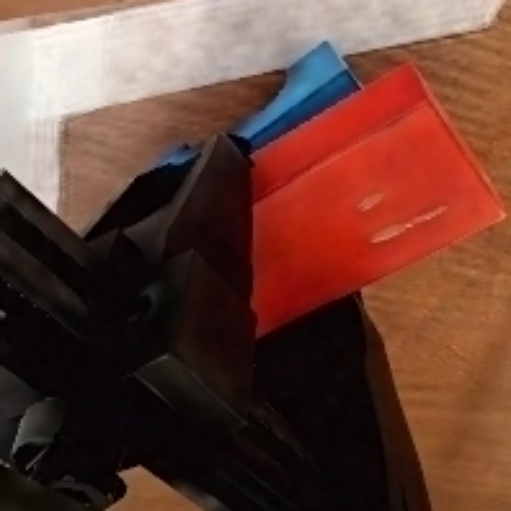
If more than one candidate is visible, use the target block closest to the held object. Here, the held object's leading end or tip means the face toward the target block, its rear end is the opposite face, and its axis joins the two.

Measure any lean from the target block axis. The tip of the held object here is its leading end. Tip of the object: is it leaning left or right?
Right.

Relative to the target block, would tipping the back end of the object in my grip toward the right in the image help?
Yes

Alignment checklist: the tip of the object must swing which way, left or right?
left

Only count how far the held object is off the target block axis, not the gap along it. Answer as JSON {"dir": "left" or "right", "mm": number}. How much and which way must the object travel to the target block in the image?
{"dir": "right", "mm": 4.5}

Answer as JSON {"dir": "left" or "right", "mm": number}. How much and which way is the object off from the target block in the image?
{"dir": "left", "mm": 4.5}

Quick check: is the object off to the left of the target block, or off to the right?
It's off to the left.

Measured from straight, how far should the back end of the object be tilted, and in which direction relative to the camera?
10.0°, toward the camera

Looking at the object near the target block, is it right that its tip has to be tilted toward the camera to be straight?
No
